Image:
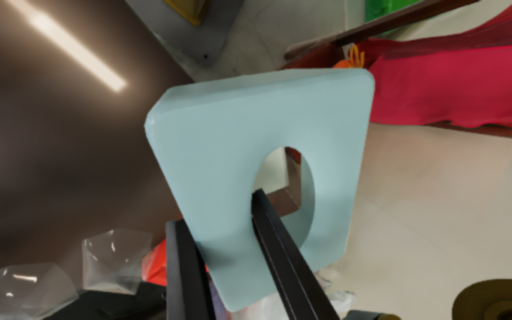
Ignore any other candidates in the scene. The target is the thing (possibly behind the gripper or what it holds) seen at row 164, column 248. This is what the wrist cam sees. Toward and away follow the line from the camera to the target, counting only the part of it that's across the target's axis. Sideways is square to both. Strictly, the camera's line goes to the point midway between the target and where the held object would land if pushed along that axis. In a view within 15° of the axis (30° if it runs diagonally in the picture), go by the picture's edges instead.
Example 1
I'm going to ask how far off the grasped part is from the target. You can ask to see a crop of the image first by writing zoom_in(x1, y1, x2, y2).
zoom_in(80, 0, 370, 290)
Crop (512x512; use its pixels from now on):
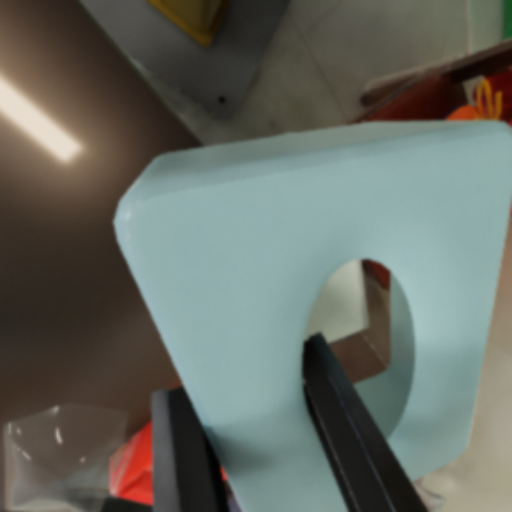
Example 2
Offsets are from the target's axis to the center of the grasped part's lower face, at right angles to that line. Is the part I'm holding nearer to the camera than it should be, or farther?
It's nearer than it should be.
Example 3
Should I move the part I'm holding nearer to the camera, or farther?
I should move it farther.
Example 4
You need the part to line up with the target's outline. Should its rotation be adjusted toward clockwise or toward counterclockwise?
It should be adjusted toward counterclockwise.
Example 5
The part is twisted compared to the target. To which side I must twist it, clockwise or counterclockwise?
Counterclockwise
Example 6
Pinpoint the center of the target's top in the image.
(296, 289)
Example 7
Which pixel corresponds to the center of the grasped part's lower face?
(304, 297)
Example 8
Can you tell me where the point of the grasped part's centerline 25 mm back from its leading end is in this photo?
(321, 320)
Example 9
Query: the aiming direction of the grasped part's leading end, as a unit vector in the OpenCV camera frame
[-0.34, -0.39, 0.86]
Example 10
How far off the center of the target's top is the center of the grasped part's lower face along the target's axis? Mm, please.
19.0 mm
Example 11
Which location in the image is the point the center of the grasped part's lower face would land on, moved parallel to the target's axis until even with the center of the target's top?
(294, 283)
